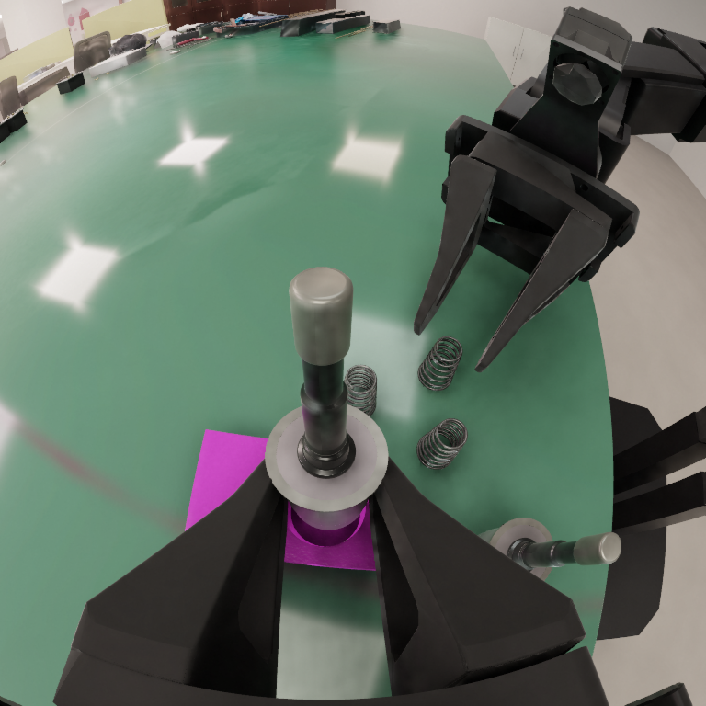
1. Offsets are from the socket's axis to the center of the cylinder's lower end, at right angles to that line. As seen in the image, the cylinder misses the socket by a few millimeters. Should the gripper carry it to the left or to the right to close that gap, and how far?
To the left, 1.8 mm
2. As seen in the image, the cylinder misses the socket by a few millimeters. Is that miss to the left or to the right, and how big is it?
To the right, 1.8 mm
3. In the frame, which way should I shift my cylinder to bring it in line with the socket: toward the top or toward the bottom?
bottom
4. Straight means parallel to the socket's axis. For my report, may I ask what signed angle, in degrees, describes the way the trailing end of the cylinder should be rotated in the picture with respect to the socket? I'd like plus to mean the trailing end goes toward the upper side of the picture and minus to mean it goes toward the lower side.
-11°
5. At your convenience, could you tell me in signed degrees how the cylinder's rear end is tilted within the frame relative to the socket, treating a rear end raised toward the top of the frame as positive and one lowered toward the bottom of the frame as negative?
+11°
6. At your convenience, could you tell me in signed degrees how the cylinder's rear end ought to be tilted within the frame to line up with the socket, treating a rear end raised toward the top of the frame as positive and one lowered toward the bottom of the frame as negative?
-11°
